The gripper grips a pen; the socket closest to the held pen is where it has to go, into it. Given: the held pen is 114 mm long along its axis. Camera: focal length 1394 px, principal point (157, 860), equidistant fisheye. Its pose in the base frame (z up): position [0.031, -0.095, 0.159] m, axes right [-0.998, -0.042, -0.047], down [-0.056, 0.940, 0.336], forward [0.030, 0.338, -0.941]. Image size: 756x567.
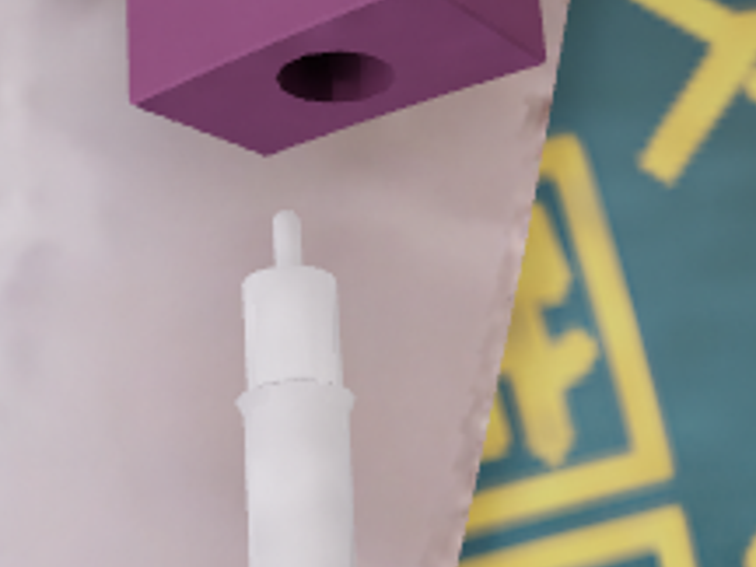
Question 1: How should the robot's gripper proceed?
Swing the pen's rear end 4 degrees away from the camera, pivoting on its leading end. Move the pen 5.9 mm right and 0.9 mm toward the camera. Then slide it straight in.
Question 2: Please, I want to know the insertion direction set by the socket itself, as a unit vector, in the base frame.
[0.07, -0.97, -0.25]
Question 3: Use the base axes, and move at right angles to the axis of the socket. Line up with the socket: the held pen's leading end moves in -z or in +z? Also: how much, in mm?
+z, 1.2 mm
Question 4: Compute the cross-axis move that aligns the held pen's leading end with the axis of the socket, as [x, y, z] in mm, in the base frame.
[-5.8, -0.7, 1.2]
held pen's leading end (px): (285, 211)
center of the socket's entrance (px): (336, 77)
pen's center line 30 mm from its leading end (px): (299, 484)
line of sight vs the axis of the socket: 63 degrees
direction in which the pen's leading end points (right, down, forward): [-0.03, -1.00, -0.01]
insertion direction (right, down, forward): [-0.02, -1.00, -0.09]
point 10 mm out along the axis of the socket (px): (340, 161)
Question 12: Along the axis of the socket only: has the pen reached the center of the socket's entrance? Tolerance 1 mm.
no
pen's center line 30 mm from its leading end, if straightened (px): (294, 489)
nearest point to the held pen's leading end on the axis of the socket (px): (343, 206)
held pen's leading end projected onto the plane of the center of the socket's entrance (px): (280, 83)
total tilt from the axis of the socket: 5 degrees
